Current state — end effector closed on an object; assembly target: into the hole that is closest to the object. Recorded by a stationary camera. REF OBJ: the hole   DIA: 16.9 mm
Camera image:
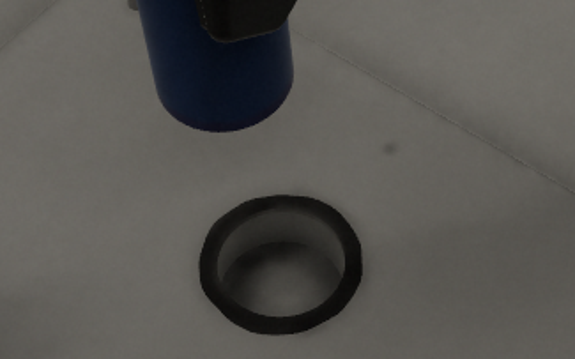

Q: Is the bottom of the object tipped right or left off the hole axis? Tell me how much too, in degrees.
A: right, 3°
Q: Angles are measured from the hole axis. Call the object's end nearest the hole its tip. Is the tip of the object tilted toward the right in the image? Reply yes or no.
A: yes
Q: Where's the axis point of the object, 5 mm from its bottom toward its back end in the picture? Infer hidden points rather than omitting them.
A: (220, 51)
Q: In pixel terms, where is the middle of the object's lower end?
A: (225, 77)
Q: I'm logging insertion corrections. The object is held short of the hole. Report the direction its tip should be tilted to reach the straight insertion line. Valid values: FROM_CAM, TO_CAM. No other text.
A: TO_CAM
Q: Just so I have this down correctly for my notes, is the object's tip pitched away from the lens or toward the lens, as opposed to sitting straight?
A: Away
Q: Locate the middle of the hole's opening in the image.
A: (281, 261)
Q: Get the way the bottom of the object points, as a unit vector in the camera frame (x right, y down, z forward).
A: [0.02, 0.61, 0.79]
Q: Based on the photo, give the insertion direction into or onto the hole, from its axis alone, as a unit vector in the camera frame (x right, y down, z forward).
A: [-0.03, 0.65, 0.76]
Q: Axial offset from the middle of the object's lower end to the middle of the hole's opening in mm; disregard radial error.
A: 40 mm
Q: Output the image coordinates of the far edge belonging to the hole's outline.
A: (277, 208)
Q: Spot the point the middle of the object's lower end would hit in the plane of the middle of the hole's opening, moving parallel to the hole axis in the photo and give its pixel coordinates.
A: (238, 266)
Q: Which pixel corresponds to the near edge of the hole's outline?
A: (284, 317)
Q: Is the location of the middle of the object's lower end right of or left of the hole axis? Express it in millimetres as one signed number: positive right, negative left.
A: -6
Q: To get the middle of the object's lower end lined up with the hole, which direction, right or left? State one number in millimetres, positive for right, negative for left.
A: 6
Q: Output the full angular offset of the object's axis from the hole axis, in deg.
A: 4°
